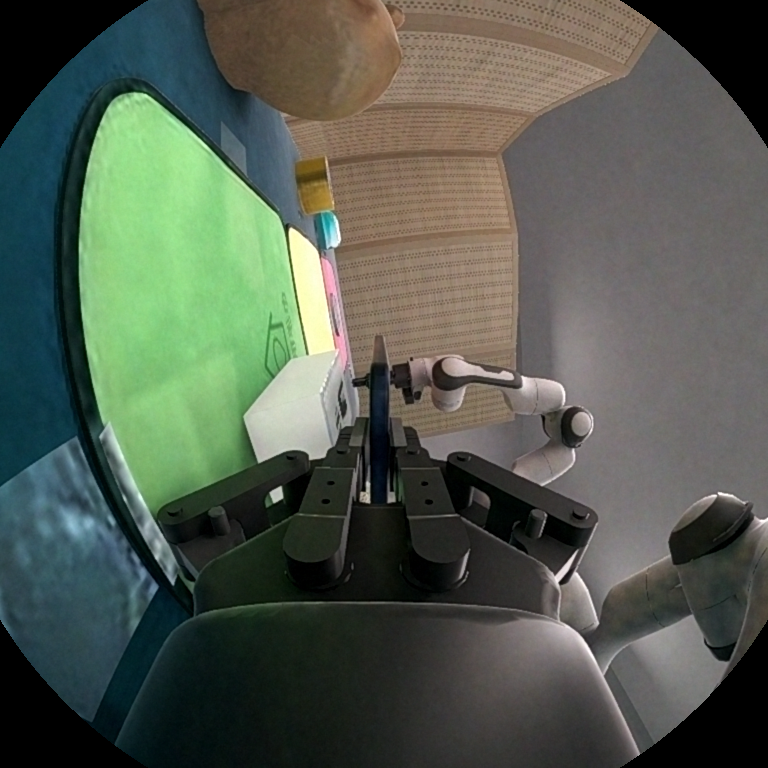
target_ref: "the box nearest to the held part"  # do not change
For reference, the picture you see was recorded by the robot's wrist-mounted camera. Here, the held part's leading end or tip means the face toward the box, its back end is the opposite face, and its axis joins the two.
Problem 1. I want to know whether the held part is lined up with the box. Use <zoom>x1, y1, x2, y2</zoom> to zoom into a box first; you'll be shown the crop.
<zoom>240, 360, 500, 620</zoom>
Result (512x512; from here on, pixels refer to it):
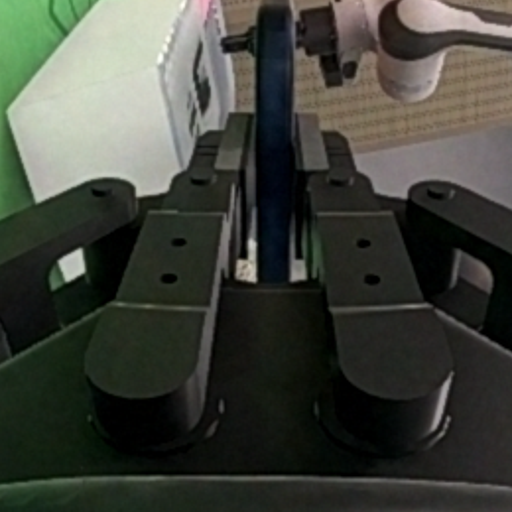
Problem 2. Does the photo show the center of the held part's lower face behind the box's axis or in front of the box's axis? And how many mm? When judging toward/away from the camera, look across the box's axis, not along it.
Unclear from this view: probably between 2.0 mm in front and 22.0 mm behind. A closer look or another angle would help.
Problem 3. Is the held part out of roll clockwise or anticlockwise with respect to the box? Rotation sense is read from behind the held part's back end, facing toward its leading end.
clockwise
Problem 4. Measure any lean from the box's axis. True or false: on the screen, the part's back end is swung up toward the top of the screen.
False
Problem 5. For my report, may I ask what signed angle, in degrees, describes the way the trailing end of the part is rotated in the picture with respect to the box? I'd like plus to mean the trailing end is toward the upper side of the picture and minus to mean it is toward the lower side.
-10°
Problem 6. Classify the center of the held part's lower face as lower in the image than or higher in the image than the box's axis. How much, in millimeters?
0.1 mm higher
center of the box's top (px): (199, 93)
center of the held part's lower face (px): (261, 83)
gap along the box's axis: 22.5 mm
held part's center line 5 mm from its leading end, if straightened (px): (275, 81)
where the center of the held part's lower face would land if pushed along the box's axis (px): (201, 92)
